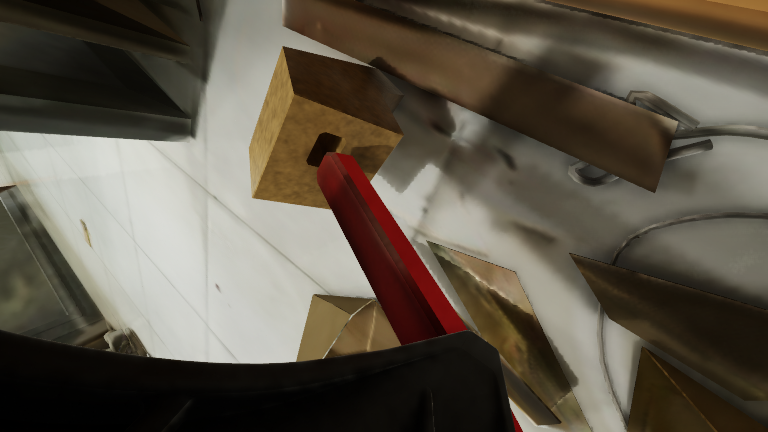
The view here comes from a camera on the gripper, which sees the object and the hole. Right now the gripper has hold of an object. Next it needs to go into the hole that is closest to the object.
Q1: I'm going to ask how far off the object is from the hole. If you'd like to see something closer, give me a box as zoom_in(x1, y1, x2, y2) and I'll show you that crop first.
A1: zoom_in(210, 90, 430, 310)
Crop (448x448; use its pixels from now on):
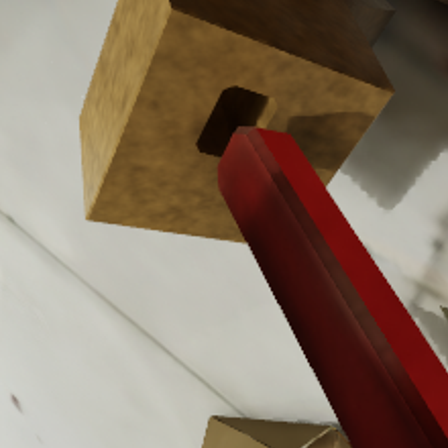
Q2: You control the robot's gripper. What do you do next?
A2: Swing the object's back end 10 deg left, pivoting on its leading end. Shift the object 0.8 mm left and 3.0 mm closer to the camera. Then guide it straight in.
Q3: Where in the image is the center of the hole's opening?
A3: [236, 126]
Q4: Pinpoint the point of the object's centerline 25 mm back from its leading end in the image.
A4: [285, 217]
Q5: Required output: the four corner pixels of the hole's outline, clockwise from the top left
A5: [226, 82], [281, 100], [245, 163], [192, 150]
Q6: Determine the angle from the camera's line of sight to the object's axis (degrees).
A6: 45
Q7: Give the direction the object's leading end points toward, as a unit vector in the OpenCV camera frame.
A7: [-0.46, -0.73, 0.51]
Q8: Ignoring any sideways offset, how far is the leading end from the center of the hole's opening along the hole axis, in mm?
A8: 5.8 mm
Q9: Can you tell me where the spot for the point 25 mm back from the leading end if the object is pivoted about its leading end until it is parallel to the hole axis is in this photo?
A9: [268, 222]
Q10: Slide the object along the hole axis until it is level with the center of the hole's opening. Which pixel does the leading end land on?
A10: [242, 133]
